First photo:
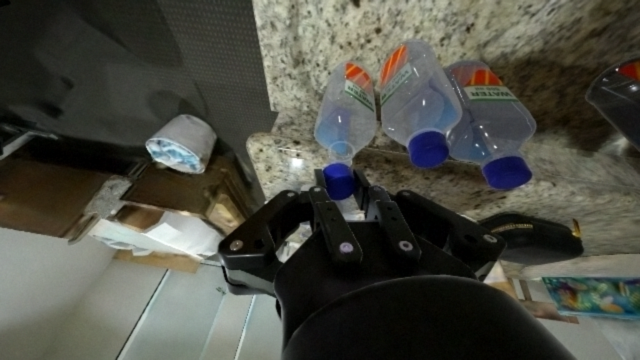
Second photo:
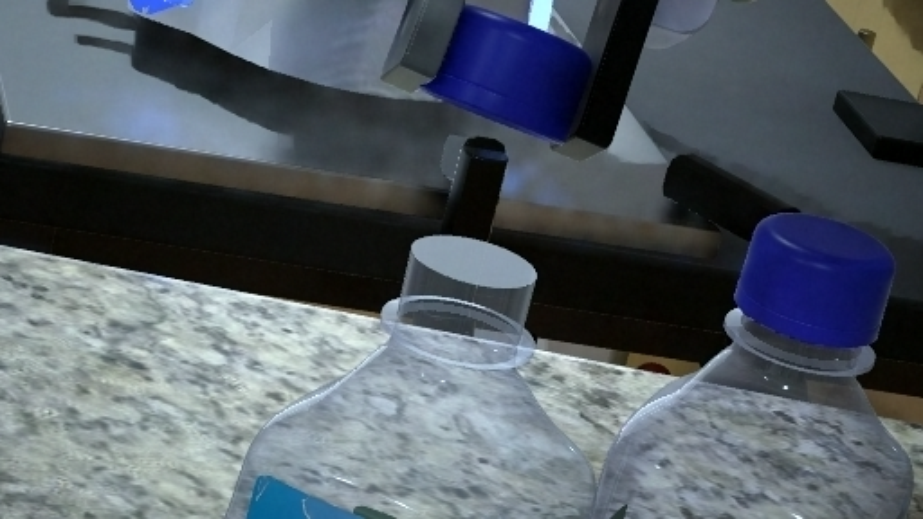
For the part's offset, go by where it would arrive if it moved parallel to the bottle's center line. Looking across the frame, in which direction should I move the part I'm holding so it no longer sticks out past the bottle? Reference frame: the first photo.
To the right.
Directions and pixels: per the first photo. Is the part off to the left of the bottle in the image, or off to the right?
It's off to the left.
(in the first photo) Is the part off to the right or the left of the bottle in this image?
The left
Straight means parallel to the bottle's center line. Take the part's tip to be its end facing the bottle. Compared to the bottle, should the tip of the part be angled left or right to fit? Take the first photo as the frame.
Right.
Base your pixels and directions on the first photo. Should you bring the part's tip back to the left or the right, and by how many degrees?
The right, 11.2°
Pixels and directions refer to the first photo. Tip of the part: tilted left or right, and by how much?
Left by 11.2°
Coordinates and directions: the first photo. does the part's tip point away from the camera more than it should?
yes
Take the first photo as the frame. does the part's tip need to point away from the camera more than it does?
no
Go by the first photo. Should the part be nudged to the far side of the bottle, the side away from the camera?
Yes
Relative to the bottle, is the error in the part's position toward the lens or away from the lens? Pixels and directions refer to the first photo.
Toward the lens
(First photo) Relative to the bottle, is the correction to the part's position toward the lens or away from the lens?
Away from the lens
